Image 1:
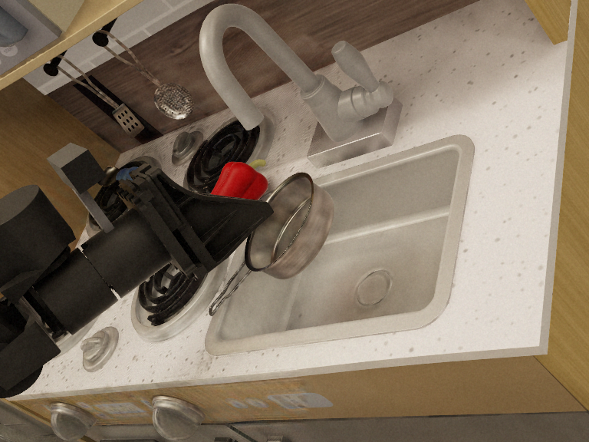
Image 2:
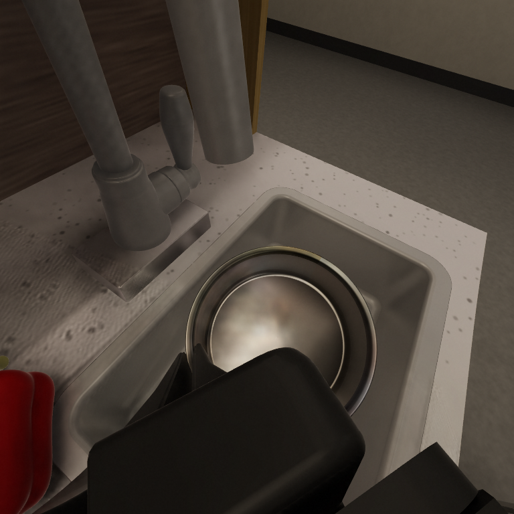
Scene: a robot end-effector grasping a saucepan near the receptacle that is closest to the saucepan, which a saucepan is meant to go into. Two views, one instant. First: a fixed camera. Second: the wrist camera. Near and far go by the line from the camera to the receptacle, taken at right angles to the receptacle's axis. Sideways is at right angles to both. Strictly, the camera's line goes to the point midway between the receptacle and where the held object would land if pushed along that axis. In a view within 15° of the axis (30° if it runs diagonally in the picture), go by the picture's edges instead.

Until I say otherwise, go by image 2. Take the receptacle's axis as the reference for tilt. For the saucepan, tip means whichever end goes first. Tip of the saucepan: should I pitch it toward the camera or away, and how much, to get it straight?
Toward, 13°

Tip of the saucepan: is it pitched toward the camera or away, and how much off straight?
Away, 13°

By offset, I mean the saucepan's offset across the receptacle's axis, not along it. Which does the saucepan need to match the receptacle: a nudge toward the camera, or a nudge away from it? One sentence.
It needs a nudge away from the camera.

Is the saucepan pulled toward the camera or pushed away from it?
pulled

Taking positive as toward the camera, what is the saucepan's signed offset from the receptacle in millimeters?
+18.5 mm

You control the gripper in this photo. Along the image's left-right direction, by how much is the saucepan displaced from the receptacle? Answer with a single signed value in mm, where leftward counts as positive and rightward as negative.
+5.7 mm

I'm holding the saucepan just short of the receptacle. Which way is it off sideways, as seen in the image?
Left.

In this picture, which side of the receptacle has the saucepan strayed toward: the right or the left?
It has strayed toward the left.
